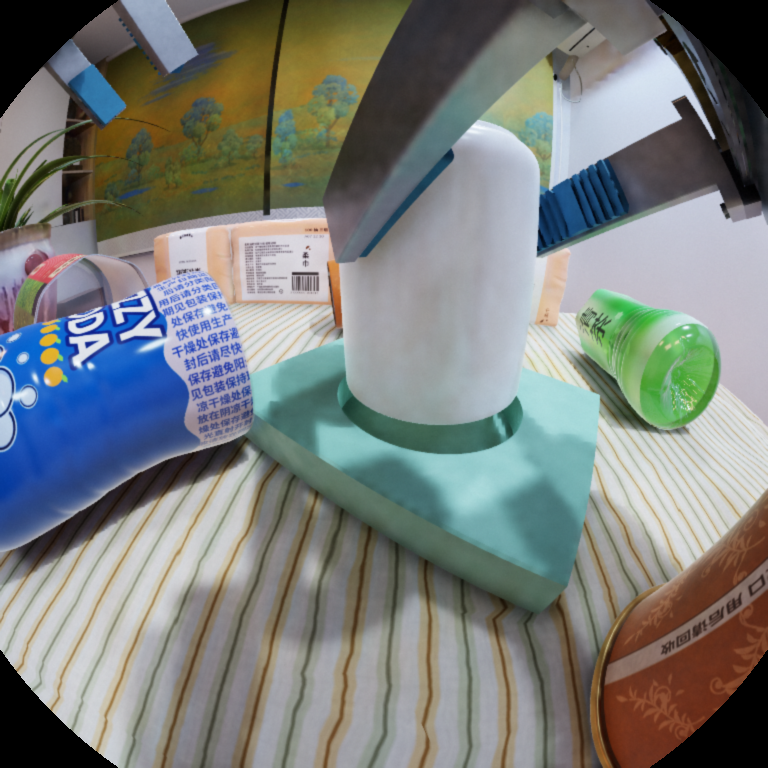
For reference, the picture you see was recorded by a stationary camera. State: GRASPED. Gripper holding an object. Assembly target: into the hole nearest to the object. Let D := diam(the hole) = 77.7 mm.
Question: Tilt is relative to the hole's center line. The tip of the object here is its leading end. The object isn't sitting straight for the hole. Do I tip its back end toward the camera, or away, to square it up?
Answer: Away
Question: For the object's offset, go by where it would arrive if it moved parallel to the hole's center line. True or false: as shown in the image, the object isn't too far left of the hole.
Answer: False
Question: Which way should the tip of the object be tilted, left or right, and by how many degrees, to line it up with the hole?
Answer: Left, 4.2 degrees
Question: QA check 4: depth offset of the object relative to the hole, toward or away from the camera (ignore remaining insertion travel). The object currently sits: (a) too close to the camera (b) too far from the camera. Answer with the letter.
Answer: b
